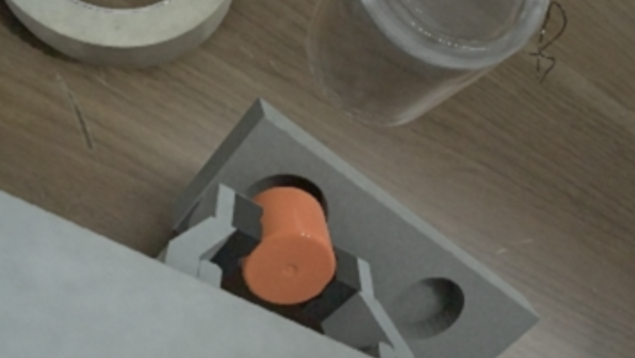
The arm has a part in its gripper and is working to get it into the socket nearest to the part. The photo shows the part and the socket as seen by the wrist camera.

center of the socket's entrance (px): [281, 217]
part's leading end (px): [282, 223]
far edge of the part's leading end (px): [291, 255]
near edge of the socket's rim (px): [270, 175]
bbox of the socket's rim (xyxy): [233, 173, 328, 256]
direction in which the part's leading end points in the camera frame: [-0.13, -0.57, 0.81]
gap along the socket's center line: 0.0041 m
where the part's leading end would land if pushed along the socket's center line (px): [280, 216]
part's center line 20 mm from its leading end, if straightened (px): [292, 258]
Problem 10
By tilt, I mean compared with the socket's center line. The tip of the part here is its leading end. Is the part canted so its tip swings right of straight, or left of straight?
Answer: Right
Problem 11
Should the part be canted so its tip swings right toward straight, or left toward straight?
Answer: Left
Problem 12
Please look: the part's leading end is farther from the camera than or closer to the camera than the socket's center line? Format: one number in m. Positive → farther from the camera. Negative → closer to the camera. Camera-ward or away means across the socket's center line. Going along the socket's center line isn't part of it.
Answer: -0.0002
